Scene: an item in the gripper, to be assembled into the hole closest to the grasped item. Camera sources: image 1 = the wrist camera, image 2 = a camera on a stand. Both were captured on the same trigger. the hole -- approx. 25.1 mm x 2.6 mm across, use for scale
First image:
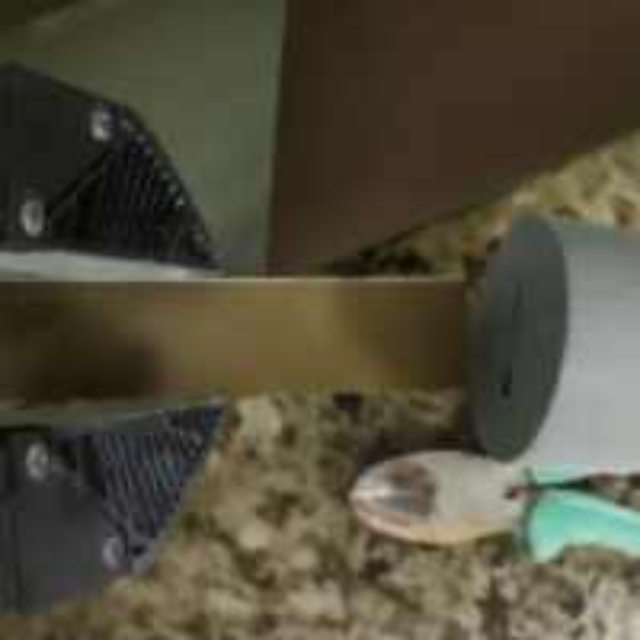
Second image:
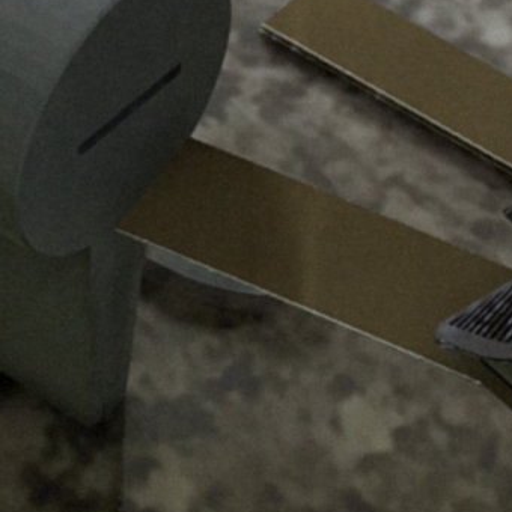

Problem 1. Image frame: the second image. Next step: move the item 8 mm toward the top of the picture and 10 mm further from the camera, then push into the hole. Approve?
No. That move goes the wrong way. Swing the item's back end 7 deg toward the bottom of the picture and 6 deg nearer to the camera, pivoting on its leading end. Move the item 8 mm toward the top of the picture and 10 mm nearer to the camera. Then push it straight in.
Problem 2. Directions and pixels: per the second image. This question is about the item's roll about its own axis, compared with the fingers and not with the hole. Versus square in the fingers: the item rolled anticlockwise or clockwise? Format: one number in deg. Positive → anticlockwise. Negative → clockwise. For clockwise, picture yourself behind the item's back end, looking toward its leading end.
-1
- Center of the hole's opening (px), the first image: [513, 337]
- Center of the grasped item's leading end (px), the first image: [467, 332]
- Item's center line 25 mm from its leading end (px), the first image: [354, 335]
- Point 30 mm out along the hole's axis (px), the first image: [372, 317]
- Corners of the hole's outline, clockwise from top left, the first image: [518, 278], [522, 277], [507, 398], [503, 397]
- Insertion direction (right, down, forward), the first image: [0.92, 0.16, 0.36]
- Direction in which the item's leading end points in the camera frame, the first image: [0.93, 0.00, 0.37]
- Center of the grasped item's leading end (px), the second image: [153, 183]
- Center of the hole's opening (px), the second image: [130, 109]
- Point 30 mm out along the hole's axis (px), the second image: [288, 201]
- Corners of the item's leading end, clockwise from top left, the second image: [189, 136], [189, 139], [116, 231], [116, 227]
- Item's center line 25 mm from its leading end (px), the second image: [295, 244]
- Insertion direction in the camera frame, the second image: [-0.84, -0.46, 0.29]
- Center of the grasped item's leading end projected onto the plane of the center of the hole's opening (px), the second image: [126, 166]
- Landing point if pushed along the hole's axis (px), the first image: [491, 335]
